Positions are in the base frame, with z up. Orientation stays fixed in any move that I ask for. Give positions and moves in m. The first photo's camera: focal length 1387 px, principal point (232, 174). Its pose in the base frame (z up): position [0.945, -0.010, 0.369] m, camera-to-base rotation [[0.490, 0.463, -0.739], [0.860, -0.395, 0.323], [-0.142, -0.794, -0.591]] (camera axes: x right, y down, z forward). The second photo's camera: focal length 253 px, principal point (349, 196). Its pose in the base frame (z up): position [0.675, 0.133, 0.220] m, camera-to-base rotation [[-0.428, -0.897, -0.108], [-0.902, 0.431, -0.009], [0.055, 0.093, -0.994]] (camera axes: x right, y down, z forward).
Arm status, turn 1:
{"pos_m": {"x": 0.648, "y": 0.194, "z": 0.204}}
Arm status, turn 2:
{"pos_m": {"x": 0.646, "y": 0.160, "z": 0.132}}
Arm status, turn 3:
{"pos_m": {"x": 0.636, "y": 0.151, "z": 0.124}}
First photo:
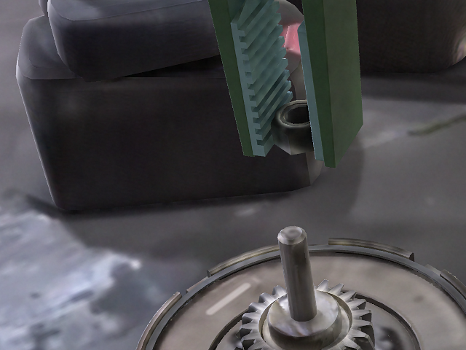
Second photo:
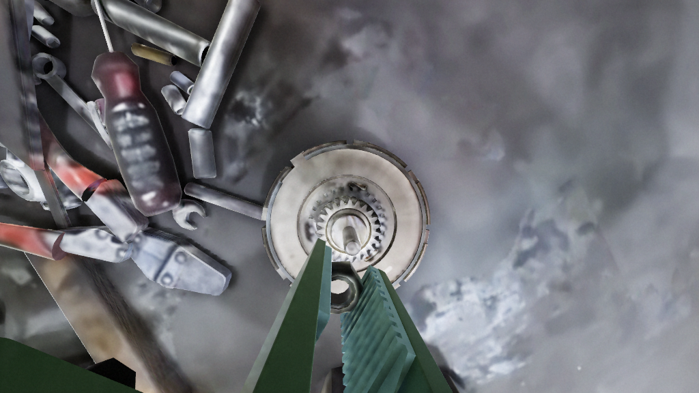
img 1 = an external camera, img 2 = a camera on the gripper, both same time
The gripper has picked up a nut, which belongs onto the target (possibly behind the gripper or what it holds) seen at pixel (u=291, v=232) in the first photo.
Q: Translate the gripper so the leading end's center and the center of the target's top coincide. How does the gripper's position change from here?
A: {"x": 0.000, "y": -0.009, "z": -0.034}
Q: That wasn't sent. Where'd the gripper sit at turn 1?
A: {"x": 0.648, "y": 0.194, "z": 0.204}
